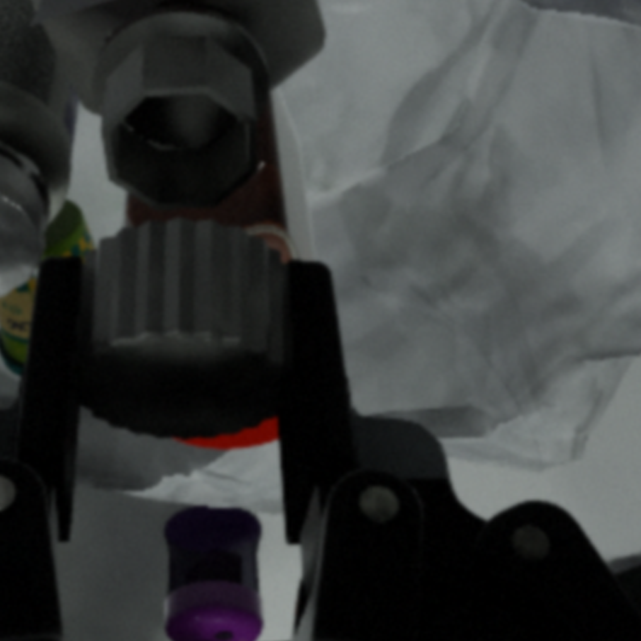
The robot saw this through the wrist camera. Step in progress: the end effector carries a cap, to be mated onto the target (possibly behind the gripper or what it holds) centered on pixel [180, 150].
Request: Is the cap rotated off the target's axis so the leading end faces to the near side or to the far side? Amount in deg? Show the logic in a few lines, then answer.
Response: If it were straight, the cap would be seen about 45° from end-on
It's seen about 56° from end-on
Its rear end leans 56 - 45 = 11° to the far side, so its leading end points to the near side
So: 11° to the near side
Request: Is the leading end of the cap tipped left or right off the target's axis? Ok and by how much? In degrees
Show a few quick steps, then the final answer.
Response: Leading end at (184, 283)
10 mm back along its center line: (183, 340)
If it were straight, that would be at (184, 332)
The difference has a component of 0.9 px left
At about 6.85 px/mm, that's 0.9 / 6.85 = 0.1 mm
Its rear end leans asin(0.1 / 10) = 1° that way, so its leading end points right
So: 1° right
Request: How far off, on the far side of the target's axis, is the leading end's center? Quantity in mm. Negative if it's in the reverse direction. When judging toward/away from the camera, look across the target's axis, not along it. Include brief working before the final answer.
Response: Leading end at (184, 283), target at (180, 150)
Gap along the axis ≈ 26.2 mm
Pushed straight on, it lands at (184, 176)
Its miss has a component of 25.7 px to the far side
Scale that way ≈ 4.63 px/mm
Offset = 25.7 / 4.63 = 5.6 mm
So: 5.6
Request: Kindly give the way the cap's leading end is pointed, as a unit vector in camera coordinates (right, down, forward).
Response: [0.03, -0.86, 0.51]
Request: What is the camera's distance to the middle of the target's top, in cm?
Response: 16.8 cm
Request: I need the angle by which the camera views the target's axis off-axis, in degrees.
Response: 37
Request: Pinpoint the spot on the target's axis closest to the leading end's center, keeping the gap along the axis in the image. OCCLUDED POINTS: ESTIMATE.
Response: (180, 257)
